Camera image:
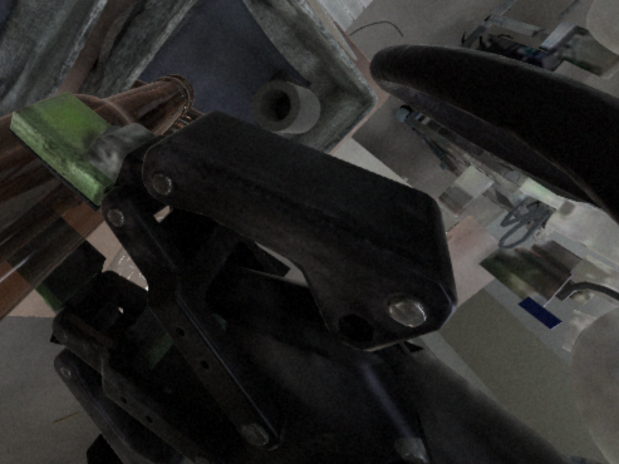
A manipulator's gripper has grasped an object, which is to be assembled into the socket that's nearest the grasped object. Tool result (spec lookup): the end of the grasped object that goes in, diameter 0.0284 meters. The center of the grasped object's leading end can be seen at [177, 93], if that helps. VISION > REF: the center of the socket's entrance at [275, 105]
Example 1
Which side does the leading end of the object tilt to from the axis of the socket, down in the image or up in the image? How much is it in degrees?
up, 20.6°
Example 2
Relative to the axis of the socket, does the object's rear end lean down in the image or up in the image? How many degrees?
down, 20.6°
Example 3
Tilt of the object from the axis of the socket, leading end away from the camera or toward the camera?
away
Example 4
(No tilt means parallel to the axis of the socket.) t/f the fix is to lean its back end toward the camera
false
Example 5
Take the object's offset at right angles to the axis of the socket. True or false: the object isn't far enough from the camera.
True
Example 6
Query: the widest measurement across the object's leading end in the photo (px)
40 px
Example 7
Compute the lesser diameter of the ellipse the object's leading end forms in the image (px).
34 px
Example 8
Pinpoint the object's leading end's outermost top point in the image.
[178, 73]
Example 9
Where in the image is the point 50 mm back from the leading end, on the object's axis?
[134, 121]
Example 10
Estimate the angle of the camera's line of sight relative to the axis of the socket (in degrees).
25.8°
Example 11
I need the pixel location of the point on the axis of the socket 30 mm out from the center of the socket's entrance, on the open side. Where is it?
[260, 102]
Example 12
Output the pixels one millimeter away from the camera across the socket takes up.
0.9
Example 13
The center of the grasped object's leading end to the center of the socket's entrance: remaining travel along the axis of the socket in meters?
Hard to tell from this far: about 0.1380 to 0.1740 m. A closer look would help.
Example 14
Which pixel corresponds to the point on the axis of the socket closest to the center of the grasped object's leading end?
[168, 81]
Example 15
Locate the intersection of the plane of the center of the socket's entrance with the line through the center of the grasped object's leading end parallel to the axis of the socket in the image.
[281, 113]
